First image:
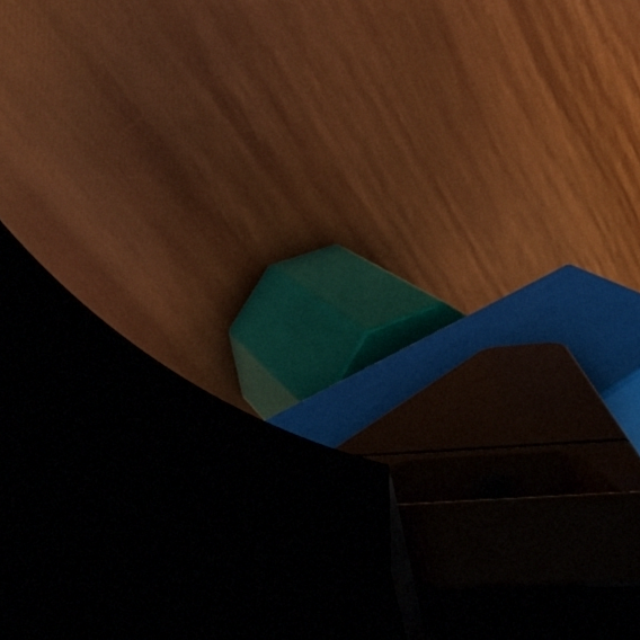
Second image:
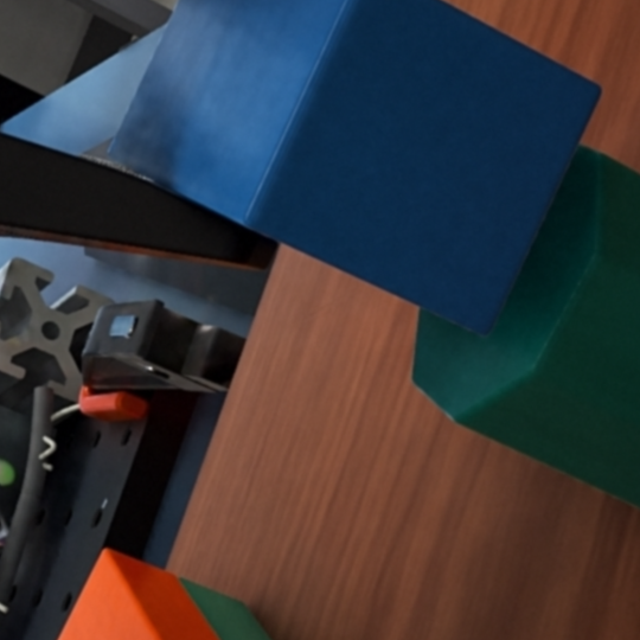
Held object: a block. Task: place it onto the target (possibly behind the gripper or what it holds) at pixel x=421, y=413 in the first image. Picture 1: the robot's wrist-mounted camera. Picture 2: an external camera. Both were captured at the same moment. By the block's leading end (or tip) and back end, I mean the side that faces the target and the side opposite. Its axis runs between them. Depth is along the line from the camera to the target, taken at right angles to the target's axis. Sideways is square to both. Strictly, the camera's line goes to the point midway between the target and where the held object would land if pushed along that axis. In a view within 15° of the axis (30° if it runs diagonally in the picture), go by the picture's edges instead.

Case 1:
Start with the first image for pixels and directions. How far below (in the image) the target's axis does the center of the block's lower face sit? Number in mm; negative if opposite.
0
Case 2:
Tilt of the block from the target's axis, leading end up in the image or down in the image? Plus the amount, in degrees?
0°
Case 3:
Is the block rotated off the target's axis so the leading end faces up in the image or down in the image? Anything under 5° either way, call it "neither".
neither
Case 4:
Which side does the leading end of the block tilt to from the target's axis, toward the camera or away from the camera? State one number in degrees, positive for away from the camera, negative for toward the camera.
-1
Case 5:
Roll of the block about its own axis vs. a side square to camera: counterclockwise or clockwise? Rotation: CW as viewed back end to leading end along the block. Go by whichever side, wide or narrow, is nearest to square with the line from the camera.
Clockwise
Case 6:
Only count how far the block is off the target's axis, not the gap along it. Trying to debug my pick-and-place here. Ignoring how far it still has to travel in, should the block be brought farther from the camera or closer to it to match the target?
Farther
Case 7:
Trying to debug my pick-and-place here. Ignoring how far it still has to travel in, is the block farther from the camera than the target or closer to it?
Closer
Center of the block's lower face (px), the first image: (432, 420)
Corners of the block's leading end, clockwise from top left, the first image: (216, 442), (568, 261), (589, 405), (274, 605)
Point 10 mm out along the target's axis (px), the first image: (454, 439)
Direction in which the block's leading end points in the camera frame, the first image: [-0.57, -0.22, 0.79]
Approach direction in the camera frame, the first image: [-0.56, -0.20, 0.80]
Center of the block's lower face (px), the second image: (431, 178)
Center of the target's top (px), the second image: (500, 272)
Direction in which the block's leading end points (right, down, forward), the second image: [0.85, 0.40, 0.35]
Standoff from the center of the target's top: 12 mm
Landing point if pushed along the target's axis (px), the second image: (510, 219)
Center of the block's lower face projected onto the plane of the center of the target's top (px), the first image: (394, 391)
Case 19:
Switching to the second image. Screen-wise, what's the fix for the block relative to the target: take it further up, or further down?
Take it further down on the screen.
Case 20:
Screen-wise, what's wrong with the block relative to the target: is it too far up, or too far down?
It's too far up on the screen.
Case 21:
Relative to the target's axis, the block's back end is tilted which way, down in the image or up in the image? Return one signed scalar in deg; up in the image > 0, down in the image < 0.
-1
